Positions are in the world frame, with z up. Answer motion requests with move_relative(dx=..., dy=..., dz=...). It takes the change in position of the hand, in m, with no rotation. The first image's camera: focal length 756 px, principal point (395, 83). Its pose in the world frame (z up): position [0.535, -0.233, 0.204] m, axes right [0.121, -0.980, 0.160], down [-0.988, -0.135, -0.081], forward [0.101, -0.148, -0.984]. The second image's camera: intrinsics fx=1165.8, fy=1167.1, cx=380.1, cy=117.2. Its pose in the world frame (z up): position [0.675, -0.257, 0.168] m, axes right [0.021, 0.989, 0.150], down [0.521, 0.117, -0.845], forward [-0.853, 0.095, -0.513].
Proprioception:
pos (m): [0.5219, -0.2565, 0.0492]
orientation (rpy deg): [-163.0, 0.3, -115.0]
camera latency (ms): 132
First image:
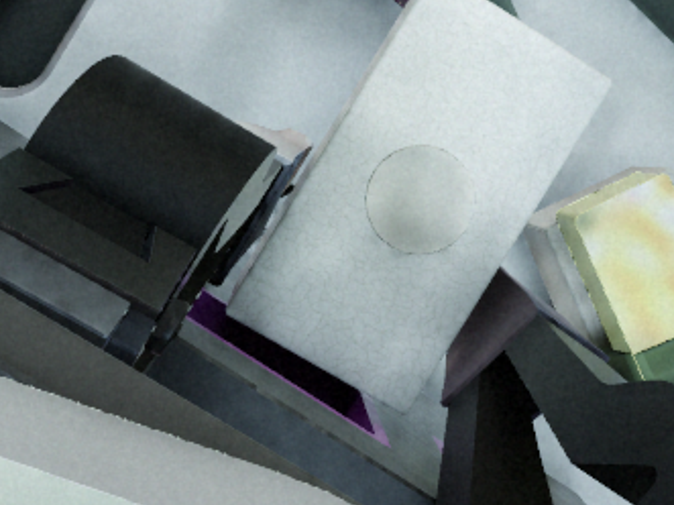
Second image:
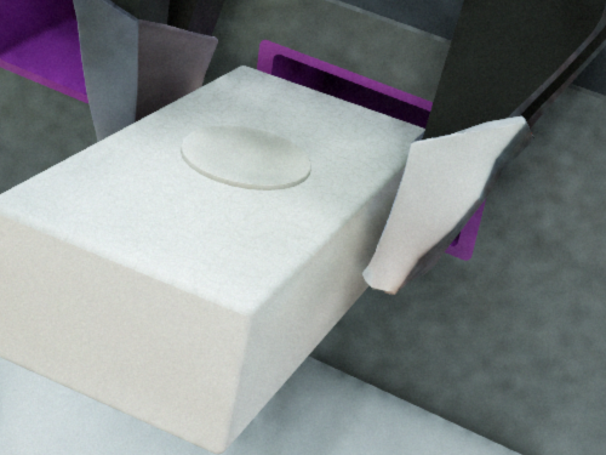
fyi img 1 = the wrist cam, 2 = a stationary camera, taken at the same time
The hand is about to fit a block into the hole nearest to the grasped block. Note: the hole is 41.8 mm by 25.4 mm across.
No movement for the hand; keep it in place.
move_relative(dx=0.0000, dy=0.0000, dz=0.0000)
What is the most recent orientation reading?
[-163.0, 0.3, -115.0]
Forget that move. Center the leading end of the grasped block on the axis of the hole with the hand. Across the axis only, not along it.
move_relative(dx=0.0024, dy=0.0047, dz=-0.0005)
